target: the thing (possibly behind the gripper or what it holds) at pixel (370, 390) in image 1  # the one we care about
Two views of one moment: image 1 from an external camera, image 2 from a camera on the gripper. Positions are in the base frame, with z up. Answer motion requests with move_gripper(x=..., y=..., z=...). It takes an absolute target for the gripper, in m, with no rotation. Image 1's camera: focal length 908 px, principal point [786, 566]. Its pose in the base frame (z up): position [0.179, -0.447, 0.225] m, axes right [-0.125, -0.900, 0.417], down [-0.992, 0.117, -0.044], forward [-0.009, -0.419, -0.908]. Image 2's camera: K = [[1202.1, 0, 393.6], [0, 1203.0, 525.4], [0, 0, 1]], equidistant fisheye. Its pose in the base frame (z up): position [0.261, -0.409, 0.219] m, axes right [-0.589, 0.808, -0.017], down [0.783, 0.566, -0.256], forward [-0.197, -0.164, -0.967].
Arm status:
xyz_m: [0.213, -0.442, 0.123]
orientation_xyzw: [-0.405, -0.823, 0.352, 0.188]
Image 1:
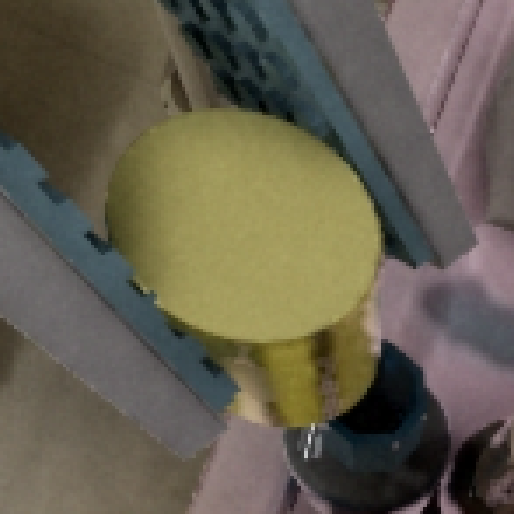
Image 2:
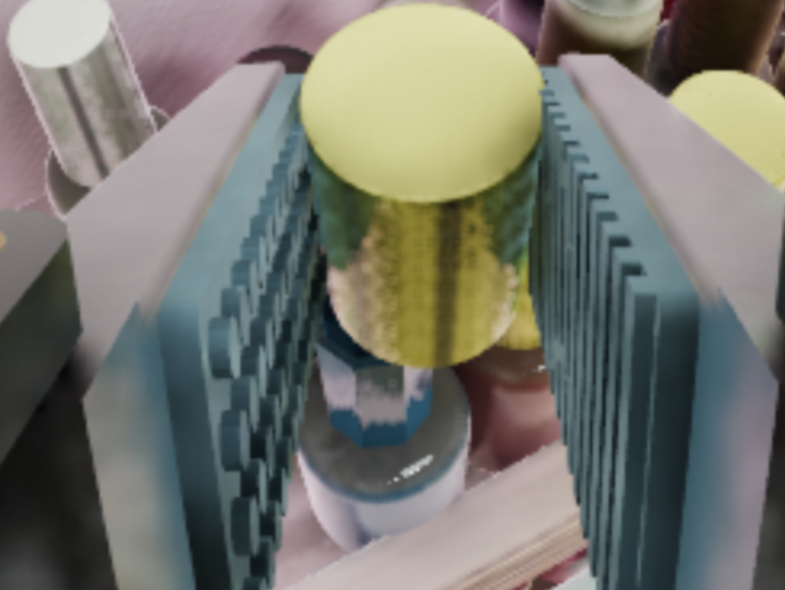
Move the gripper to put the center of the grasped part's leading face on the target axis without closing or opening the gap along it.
move_gripper(x=0.212, y=-0.451, z=0.123)
